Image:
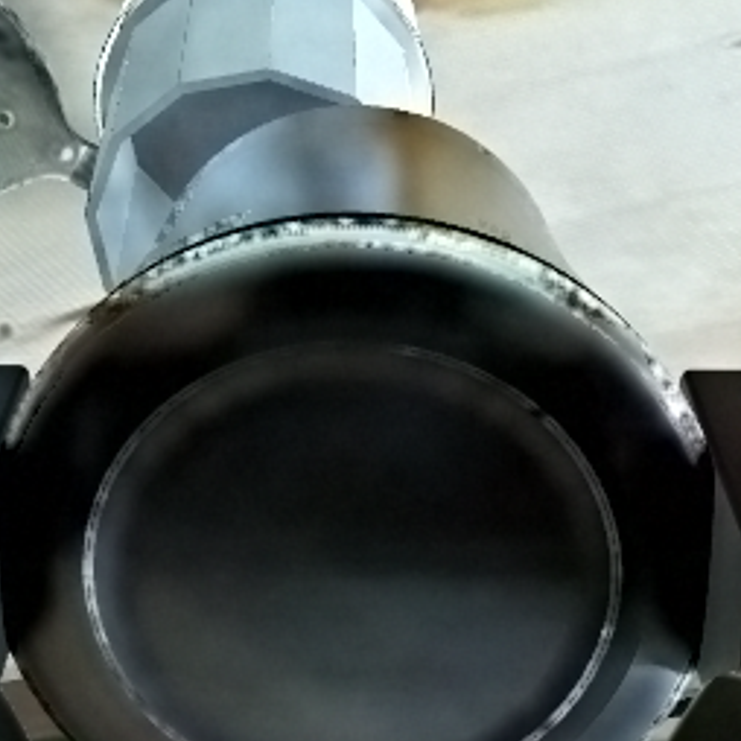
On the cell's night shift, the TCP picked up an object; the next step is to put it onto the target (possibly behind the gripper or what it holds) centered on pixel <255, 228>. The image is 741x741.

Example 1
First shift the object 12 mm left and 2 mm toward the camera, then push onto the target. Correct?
No. Tilt the object's rear end 6.4° away from the camera, pivoting on its leading end. Then make that move, and slide it straight on.
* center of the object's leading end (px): [353, 300]
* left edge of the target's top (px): [86, 226]
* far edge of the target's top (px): [255, 372]
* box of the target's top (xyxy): [88, 70, 424, 371]
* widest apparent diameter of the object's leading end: 411 px
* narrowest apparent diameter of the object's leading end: 375 px
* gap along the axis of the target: 15 mm
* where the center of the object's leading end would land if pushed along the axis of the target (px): [352, 240]
